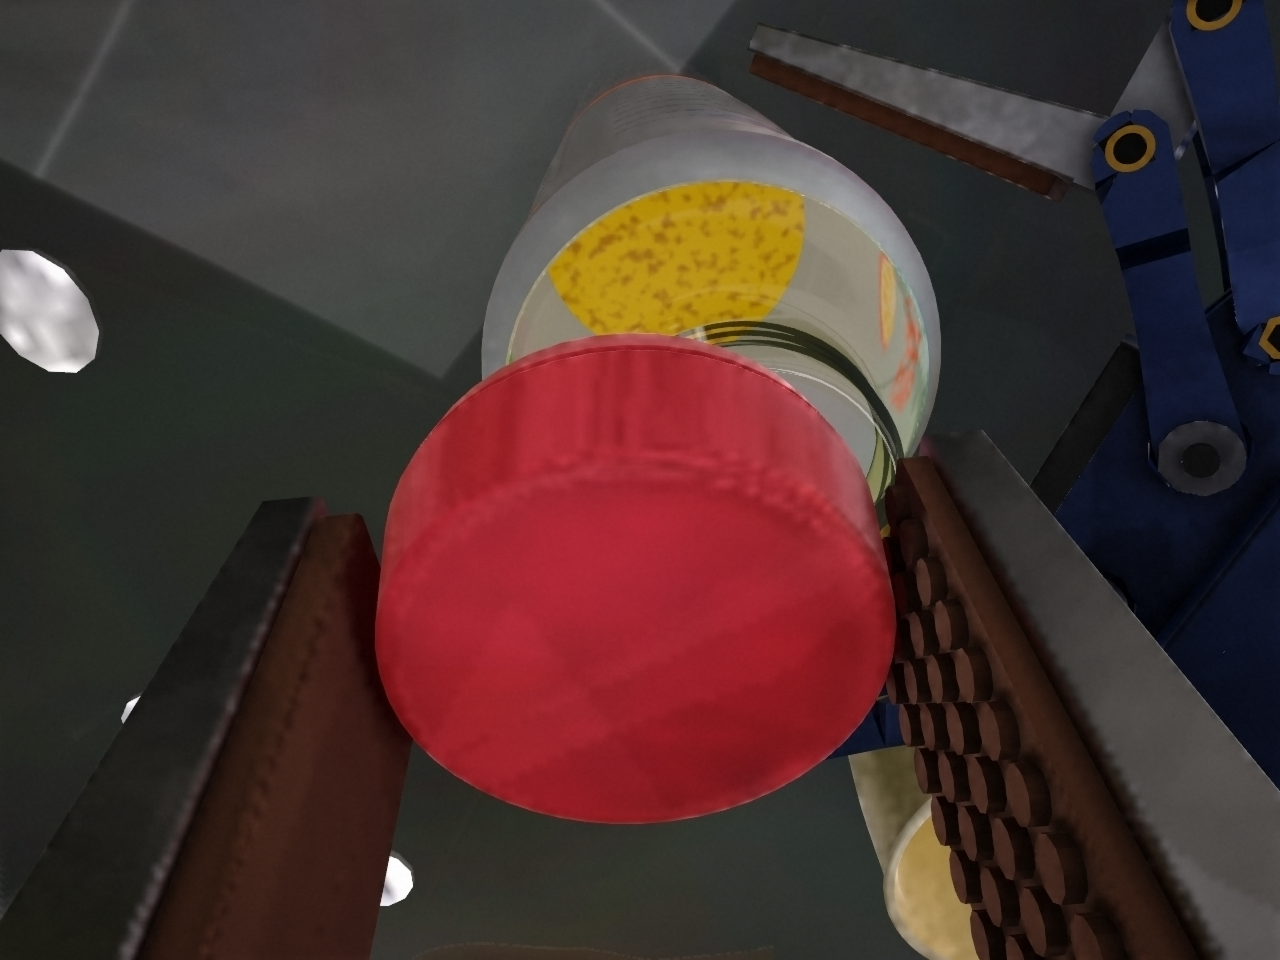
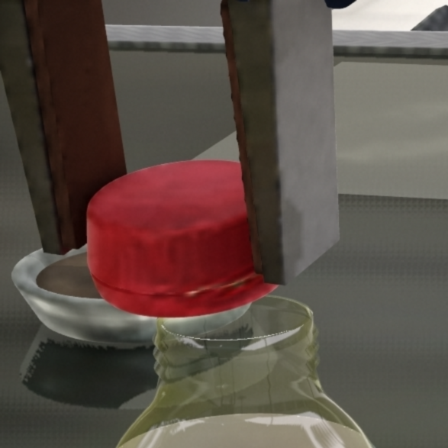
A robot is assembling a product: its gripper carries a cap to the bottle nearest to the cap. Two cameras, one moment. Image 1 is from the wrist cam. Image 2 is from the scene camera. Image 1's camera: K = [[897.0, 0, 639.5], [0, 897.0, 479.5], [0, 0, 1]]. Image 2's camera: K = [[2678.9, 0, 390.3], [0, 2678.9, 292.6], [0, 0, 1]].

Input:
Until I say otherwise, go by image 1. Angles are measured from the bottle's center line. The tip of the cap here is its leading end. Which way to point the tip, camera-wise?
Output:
Away from the camera.

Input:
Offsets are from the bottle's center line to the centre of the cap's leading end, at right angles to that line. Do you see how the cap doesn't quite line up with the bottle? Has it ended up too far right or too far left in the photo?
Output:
It's ended up too far left.

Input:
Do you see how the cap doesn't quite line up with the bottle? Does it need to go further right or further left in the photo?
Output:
It needs to go further right.

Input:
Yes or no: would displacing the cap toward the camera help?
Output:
No

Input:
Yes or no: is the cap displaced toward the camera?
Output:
Yes

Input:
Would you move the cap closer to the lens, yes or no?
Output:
No
